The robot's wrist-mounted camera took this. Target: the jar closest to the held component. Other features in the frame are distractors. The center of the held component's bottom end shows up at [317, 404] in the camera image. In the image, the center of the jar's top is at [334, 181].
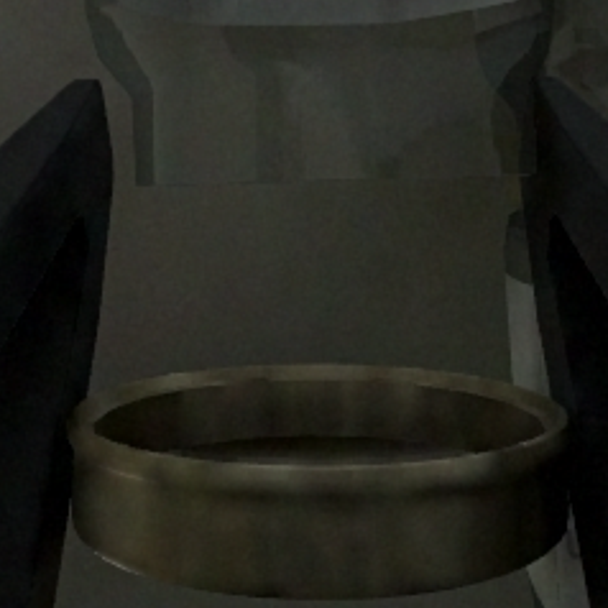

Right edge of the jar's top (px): [534, 176]

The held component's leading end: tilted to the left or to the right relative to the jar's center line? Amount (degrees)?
1 deg right

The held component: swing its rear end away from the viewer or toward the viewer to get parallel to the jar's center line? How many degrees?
0 deg
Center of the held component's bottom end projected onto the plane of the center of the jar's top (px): [310, 181]
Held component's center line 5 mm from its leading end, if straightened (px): [319, 459]
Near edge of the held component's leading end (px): [315, 468]
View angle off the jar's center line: 90 deg
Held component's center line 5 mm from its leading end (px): [318, 459]
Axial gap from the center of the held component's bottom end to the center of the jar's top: 2.12 cm

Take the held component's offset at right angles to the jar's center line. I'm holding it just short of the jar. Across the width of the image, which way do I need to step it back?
To the right.

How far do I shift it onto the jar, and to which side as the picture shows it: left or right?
2.4 mm to the right
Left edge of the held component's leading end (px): [73, 403]
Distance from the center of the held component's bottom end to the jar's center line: 0.33 cm
